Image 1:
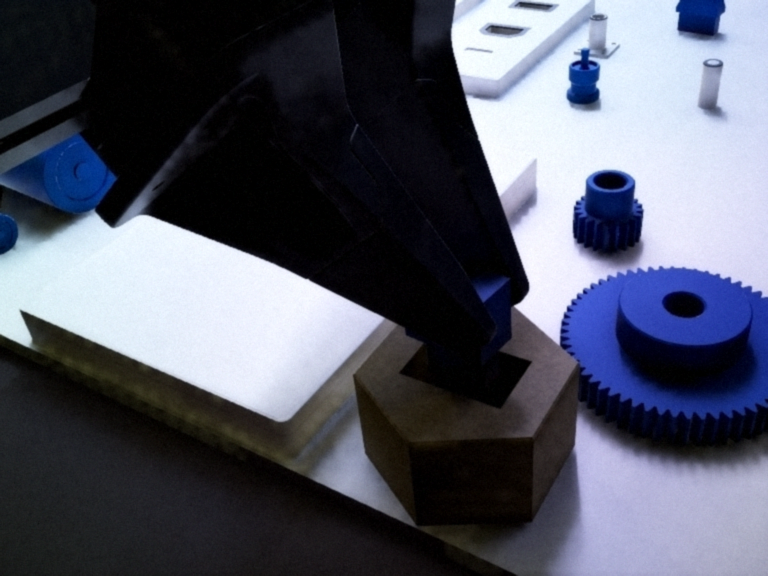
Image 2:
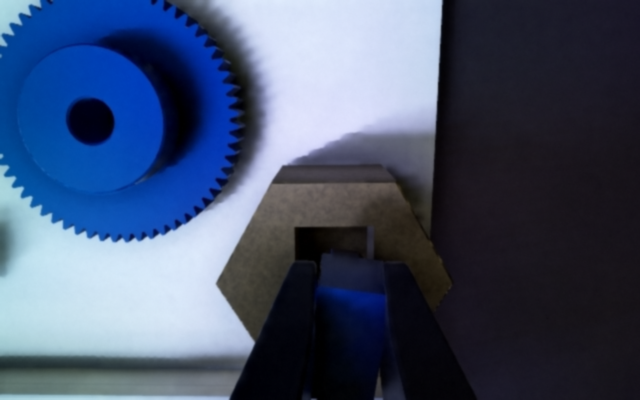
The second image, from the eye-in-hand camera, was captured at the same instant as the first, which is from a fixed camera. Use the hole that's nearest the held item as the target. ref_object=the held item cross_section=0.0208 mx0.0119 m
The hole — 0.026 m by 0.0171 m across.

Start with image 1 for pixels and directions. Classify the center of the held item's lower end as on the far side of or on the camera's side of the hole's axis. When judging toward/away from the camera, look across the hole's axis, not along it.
camera's side
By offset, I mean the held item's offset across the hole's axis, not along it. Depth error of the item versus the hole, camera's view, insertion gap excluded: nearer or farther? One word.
nearer
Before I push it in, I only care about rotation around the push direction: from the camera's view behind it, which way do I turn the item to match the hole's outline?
Counterclockwise
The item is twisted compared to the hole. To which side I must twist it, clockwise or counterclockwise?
Counterclockwise
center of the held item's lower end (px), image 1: (460, 370)
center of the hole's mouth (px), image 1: (465, 367)
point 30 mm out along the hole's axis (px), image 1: (460, 262)
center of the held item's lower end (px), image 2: (344, 285)
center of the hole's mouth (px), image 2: (334, 283)
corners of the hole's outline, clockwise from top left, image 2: (294, 226), (374, 226), (372, 338), (296, 338)
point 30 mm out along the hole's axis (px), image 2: (338, 353)
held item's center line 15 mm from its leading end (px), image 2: (345, 317)
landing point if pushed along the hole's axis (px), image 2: (344, 284)
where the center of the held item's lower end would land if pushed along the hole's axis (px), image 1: (460, 373)
